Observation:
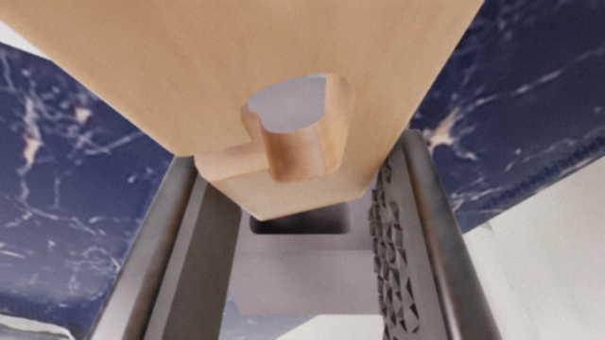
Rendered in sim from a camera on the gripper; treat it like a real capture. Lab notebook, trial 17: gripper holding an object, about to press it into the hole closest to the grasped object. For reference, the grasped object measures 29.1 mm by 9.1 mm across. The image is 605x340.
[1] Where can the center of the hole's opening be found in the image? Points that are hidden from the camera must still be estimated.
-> [301, 217]
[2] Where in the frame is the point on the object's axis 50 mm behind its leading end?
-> [292, 94]
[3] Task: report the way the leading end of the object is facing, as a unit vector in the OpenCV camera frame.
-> [0.05, 0.28, 0.96]
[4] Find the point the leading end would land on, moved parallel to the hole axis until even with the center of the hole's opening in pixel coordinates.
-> [308, 238]
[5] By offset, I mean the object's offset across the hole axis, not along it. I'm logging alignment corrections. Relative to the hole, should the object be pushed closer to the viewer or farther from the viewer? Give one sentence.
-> It should be pushed farther from the viewer.
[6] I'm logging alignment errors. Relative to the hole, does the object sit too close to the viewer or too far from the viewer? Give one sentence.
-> It sits too close to the viewer.
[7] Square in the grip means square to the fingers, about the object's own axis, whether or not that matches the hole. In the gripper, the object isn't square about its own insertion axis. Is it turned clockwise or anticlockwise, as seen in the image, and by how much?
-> anticlockwise, 14°
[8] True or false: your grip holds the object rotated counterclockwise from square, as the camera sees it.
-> True
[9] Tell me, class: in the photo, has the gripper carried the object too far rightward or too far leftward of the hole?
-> It has carried it too far rightward.
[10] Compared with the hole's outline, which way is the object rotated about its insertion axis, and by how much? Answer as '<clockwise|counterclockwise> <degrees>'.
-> counterclockwise 13
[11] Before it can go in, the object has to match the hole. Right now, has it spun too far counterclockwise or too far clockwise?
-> counterclockwise
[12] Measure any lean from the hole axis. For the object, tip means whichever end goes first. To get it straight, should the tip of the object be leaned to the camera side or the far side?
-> Lean it 26° to the camera side.
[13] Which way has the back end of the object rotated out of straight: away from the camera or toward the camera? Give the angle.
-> Toward the camera, 26°
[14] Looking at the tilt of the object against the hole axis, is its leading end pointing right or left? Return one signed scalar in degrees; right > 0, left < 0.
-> 2
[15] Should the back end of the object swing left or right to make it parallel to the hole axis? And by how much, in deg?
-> right, 2 deg
